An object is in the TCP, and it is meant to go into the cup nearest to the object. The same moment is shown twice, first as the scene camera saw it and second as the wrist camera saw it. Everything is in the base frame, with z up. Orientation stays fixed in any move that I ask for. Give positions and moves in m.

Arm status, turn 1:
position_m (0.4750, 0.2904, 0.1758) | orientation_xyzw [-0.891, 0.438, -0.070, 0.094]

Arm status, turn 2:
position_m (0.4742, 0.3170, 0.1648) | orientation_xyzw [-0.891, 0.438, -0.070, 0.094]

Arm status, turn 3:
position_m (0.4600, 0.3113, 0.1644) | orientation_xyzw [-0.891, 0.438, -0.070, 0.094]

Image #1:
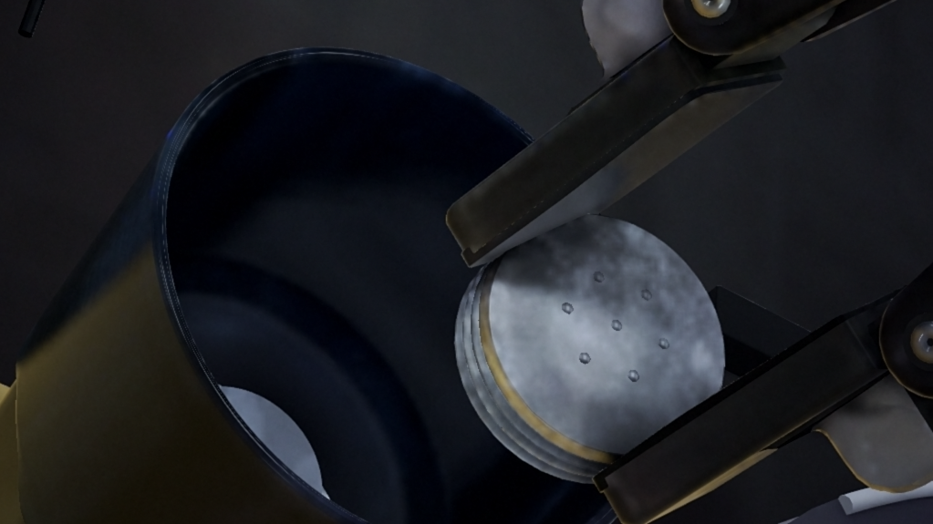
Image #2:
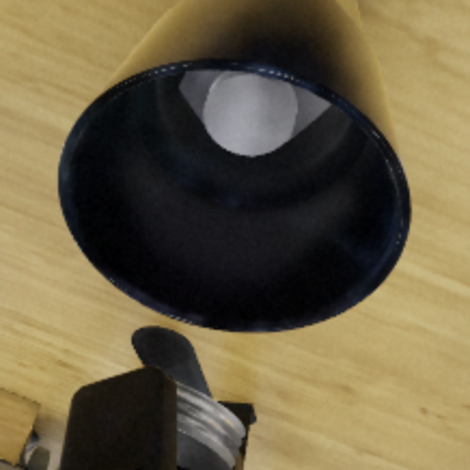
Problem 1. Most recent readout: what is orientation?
[-0.891, 0.438, -0.070, 0.094]
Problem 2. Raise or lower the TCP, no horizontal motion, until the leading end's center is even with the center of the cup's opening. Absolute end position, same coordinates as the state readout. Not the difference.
(0.4600, 0.3113, 0.1337)
